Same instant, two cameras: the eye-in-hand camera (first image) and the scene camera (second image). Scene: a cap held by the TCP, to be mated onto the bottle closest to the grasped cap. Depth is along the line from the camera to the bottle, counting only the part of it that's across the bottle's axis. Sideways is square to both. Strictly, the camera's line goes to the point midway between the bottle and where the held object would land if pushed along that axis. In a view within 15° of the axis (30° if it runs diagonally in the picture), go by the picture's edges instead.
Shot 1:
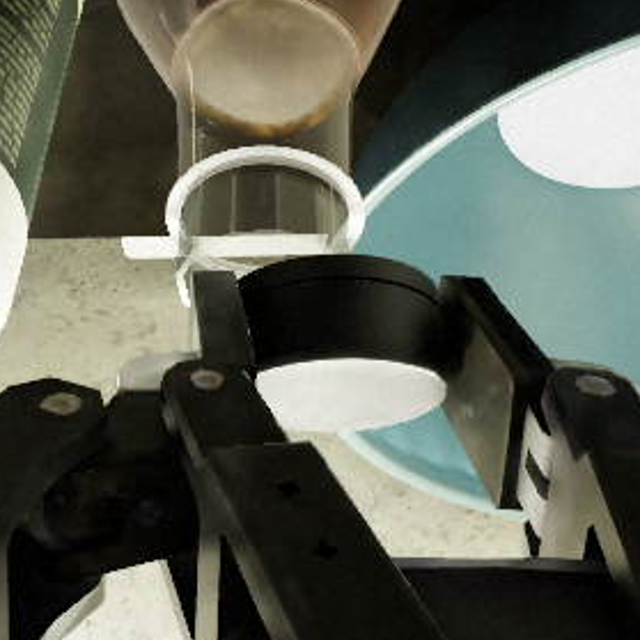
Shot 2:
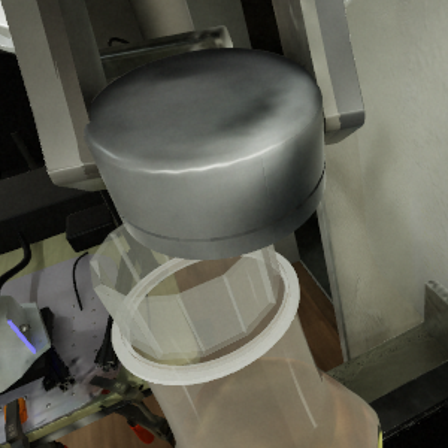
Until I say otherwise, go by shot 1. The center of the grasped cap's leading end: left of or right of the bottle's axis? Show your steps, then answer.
Leading end at (327, 301), bottle at (263, 285)
Gap along the axis ≈ 5.8 mm
Pushed straight on, it lands at (326, 275)
Its miss has a component of 63.1 px right
Scale that way ≈ 5.45 px/mm
Offset = 63.1 / 5.45 = 11.6 mm
=> right

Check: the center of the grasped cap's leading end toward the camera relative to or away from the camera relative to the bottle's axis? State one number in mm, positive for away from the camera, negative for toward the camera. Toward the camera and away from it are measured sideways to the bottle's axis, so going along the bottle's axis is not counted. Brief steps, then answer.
Shot 1: leading end at (327, 301), bottle at (263, 285)
Shot 2: leading end at (225, 185), bottle at (179, 239)
Let g be the gap along the axis, d the offset away from shot 1's camera, and s the offset to the right in shot 1
s ≈ 11.6 mm
In shot 1 it looks 2.5 mm out along the axis: 0.8 g + 0.6 d - 0.02 s = 2.5
In shot 2 it looks 6.3 mm out along the axis: 0.85 g - 0.52 d - 0.02 s = 6.3
Solving: g = 5.8 mm, d = -3.1 mm
=> -3.1

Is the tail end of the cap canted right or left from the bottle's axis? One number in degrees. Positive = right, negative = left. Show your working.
Leading end at (327, 301)
10 mm back along its center line: (332, 354)
If it were straight, that would be at (329, 348)
The difference has a component of 3.0 px right
At about 5.88 px/mm, that's 3.0 / 5.88 = 0.5 mm
Its tail end leans asin(0.5 / 10) = 3° that way, so its leading end points left
=> 3

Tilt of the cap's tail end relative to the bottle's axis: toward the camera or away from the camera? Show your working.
Leading end at (327, 301)
10 mm back along its center line: (332, 354)
If it were straight, that would be at (329, 348)
The difference has a component of 6.2 px away from the camera
At about 3.26 px/mm, that's 6.2 / 3.26 = 1.9 mm
Its tail end leans asin(1.9 / 10) = 11° that way, so its leading end points toward the camera
=> away

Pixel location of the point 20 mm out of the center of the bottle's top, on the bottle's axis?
(262, 379)

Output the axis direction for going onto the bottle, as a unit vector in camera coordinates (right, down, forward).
[0.07, -0.70, 0.71]

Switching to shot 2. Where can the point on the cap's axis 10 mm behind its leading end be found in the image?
(215, 139)

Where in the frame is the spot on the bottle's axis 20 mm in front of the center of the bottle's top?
(135, 138)

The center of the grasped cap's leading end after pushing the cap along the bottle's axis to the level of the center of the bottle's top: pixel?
(234, 211)

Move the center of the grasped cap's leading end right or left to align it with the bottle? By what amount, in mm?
11.5 mm left

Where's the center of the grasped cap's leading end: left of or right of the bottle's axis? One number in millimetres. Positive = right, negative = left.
11.5
